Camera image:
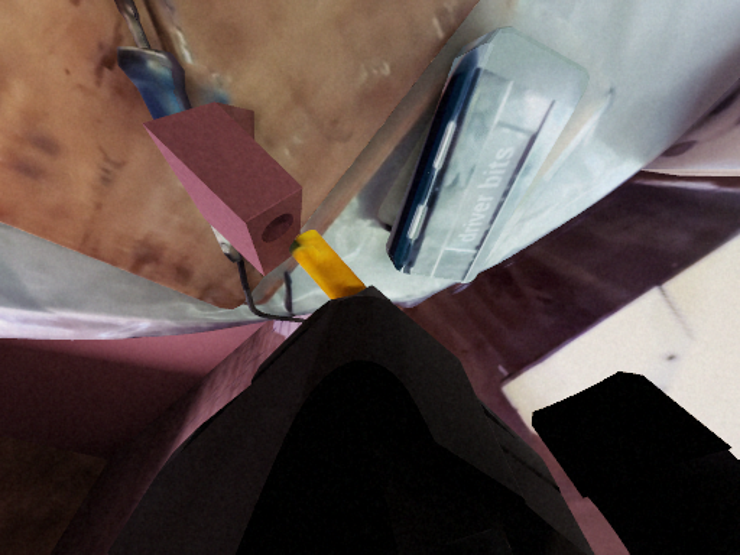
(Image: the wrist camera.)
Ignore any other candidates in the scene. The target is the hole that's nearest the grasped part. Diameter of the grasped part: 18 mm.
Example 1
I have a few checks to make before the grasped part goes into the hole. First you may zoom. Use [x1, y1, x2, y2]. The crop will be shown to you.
[210, 170, 360, 320]
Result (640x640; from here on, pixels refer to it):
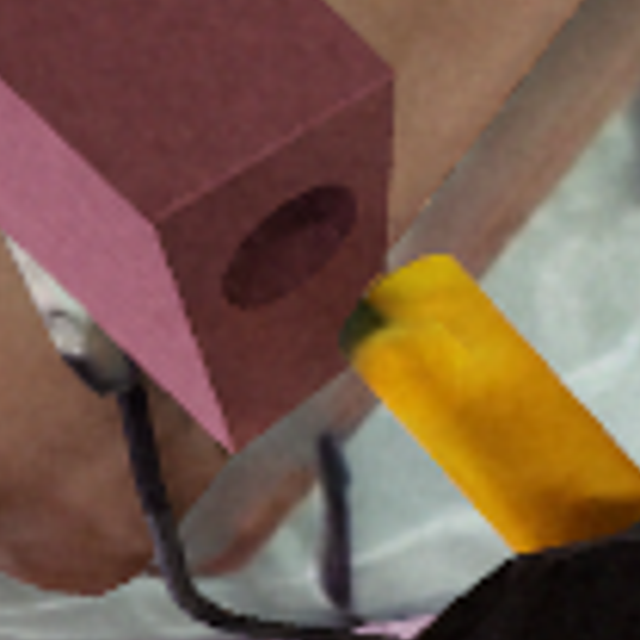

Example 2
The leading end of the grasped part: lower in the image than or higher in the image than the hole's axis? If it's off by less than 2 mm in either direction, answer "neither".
Higher

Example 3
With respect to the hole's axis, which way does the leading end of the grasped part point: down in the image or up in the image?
Up

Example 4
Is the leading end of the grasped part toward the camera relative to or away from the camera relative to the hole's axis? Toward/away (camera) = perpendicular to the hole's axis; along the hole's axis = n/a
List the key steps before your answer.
Leading end at (373, 277), hole at (293, 247)
Gap along the axis ≈ 5.9 mm
Pushed straight in, it lands at (339, 244)
Its miss has a component of 28.9 px away from the camera
Scale that way ≈ 3.67 px/mm
Offset = 28.9 / 3.67 = 7.9 mm
Final answer: Away

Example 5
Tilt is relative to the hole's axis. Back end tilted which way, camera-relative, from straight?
Toward the camera.

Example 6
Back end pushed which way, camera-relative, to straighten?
Away from the camera.

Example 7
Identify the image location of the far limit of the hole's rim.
(318, 270)

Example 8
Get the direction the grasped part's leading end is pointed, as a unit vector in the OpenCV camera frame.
[-0.67, -0.74, 0.08]

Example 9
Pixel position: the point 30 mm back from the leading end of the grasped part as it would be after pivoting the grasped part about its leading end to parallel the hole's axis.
(547, 448)
